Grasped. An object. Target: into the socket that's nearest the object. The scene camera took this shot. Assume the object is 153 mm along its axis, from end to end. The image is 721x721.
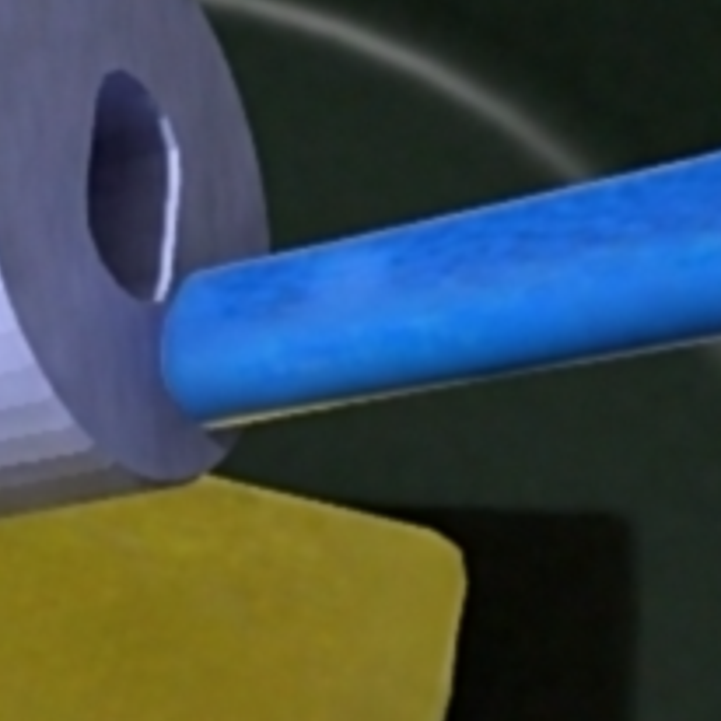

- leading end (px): (177, 355)
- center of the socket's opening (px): (133, 185)
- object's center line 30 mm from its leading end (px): (678, 250)
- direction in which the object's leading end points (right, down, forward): [-0.92, 0.21, 0.35]
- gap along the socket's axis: 0.6 mm
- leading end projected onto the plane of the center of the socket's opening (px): (168, 357)

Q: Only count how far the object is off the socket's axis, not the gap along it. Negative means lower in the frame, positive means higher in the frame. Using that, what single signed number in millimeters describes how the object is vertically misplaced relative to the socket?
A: -9.8 mm

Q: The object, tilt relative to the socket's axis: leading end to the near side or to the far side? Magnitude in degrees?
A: far side, 1 degree

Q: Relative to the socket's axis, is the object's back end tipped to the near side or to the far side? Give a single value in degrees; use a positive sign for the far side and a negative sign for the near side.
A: -1

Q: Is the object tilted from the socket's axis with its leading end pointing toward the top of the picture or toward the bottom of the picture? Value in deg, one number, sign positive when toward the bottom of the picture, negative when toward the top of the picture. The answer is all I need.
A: 1
